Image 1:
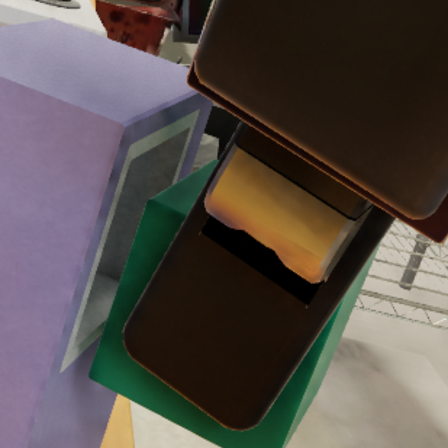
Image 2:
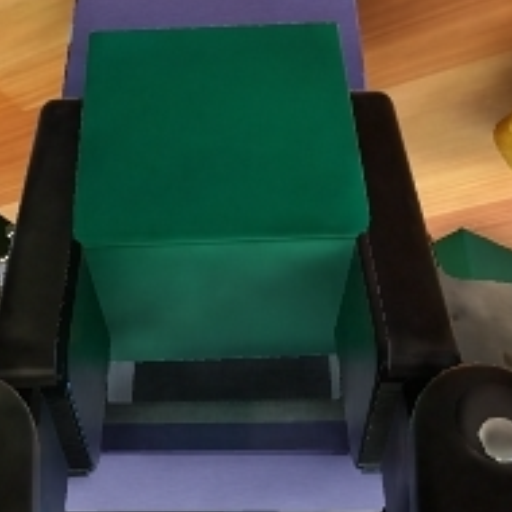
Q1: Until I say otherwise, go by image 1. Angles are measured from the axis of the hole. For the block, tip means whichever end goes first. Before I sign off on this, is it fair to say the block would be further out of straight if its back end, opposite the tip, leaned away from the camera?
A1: No
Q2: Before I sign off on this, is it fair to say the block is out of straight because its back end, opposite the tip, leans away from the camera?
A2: No
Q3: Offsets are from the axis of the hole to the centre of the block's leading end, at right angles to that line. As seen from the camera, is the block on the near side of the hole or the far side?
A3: far
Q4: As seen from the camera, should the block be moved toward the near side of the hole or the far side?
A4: near
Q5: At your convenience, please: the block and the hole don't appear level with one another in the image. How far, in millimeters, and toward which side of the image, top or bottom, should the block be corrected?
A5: Toward the top, 3.1 mm
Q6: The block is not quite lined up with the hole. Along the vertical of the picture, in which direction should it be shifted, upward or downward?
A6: Upward
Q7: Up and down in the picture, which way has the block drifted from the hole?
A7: Down
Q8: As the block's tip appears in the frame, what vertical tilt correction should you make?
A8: Tip tilted down
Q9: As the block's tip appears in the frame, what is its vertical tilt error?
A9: Tip tilted up
